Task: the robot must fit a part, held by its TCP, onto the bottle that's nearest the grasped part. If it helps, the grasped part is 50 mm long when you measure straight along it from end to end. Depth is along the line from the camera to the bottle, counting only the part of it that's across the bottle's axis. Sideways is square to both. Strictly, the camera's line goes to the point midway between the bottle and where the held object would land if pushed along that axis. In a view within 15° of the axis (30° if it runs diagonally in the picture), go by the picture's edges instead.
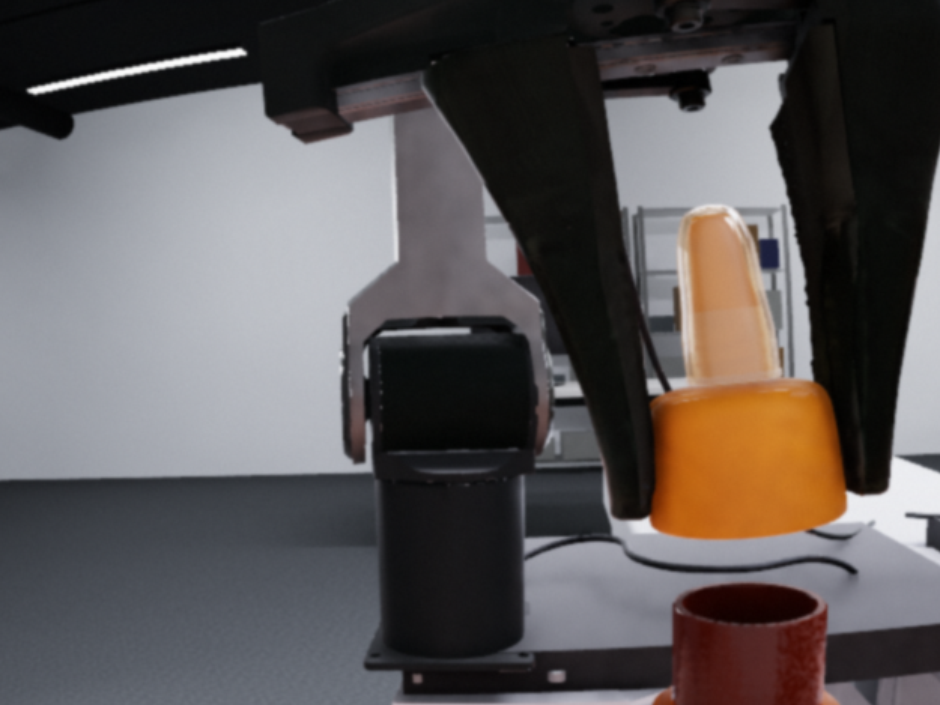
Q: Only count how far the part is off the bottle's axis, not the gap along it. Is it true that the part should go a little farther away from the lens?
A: No

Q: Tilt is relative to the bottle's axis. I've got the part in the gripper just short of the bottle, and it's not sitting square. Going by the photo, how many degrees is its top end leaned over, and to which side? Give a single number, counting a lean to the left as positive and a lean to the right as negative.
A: 5°

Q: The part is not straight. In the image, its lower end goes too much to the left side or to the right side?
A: right

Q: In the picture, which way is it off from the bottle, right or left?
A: left

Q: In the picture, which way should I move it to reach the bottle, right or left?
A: right

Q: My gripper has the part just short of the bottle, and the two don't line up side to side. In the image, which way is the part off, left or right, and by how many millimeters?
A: Left, 0.6 mm
